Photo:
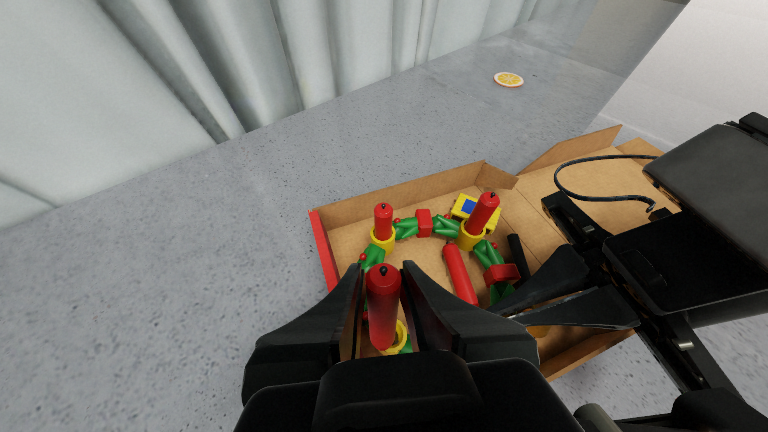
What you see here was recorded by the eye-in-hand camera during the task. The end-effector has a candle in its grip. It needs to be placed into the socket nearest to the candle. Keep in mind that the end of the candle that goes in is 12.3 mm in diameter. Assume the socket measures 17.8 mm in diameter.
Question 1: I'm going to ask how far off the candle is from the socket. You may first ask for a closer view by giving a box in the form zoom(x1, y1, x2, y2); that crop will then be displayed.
zoom(330, 310, 430, 410)
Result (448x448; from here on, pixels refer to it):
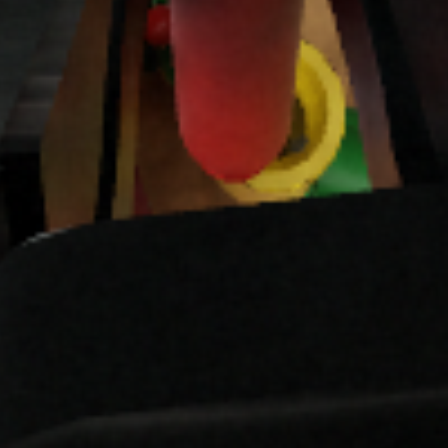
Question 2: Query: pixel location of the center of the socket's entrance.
(272, 108)
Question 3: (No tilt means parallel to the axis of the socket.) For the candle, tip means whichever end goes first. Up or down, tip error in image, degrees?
Down 12°
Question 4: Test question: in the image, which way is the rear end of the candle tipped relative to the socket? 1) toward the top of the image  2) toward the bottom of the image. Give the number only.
1
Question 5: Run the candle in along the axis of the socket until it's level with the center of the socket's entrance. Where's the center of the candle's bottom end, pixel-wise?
(234, 155)
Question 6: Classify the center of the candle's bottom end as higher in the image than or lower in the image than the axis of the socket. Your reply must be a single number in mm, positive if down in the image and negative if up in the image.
+6.9
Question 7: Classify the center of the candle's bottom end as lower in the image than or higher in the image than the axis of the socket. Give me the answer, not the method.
lower
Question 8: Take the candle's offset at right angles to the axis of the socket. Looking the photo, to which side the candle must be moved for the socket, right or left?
Right
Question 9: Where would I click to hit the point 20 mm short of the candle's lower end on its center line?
(235, 86)
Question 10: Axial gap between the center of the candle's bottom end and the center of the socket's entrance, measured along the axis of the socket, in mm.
Hard to tell when looking along the axis: roughly 8 to 29 mm. A look from the side would help.
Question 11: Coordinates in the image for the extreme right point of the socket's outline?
(328, 108)
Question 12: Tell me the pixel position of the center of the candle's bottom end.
(234, 141)
